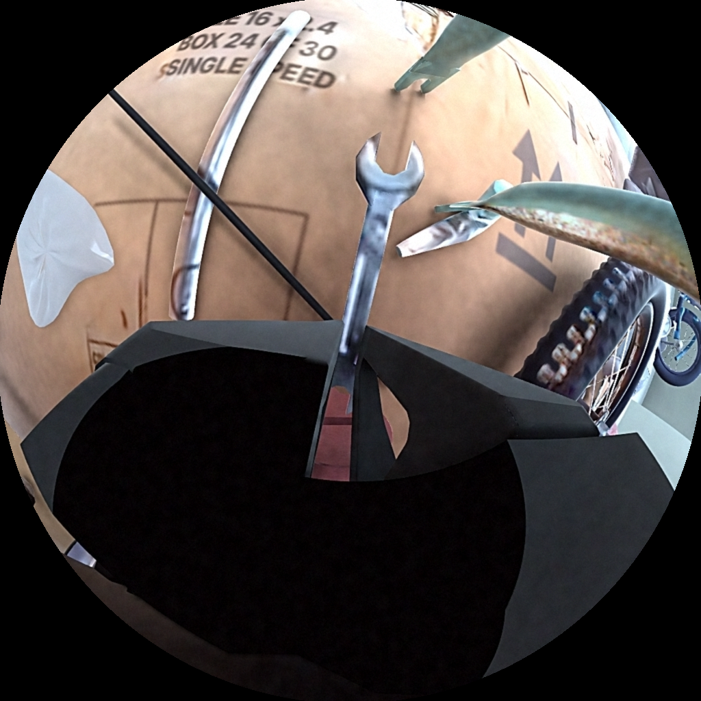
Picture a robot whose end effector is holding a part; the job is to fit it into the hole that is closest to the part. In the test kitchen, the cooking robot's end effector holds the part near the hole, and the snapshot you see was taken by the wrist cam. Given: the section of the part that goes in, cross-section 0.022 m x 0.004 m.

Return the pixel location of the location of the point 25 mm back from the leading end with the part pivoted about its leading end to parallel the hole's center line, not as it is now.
x=344, y=360
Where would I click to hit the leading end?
x=334, y=411
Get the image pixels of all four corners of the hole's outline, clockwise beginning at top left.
x=306, y=416, x=355, y=417, x=359, y=424, x=308, y=424
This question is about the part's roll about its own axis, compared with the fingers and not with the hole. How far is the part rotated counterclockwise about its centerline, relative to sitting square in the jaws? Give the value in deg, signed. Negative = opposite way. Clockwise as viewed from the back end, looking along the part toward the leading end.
1
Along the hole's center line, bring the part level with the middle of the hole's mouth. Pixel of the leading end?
x=331, y=425
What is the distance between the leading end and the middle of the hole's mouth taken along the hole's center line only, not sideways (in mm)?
7.8
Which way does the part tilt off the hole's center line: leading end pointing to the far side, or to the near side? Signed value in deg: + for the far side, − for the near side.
6
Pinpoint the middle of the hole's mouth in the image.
x=333, y=421
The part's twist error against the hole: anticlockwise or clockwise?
The twist error is clockwise.
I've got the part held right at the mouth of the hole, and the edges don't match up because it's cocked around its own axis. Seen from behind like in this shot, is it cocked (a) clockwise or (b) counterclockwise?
a
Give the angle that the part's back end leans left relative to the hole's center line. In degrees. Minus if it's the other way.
-1
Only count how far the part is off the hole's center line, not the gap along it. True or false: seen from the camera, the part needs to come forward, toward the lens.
False
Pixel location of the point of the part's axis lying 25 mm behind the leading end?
x=345, y=363
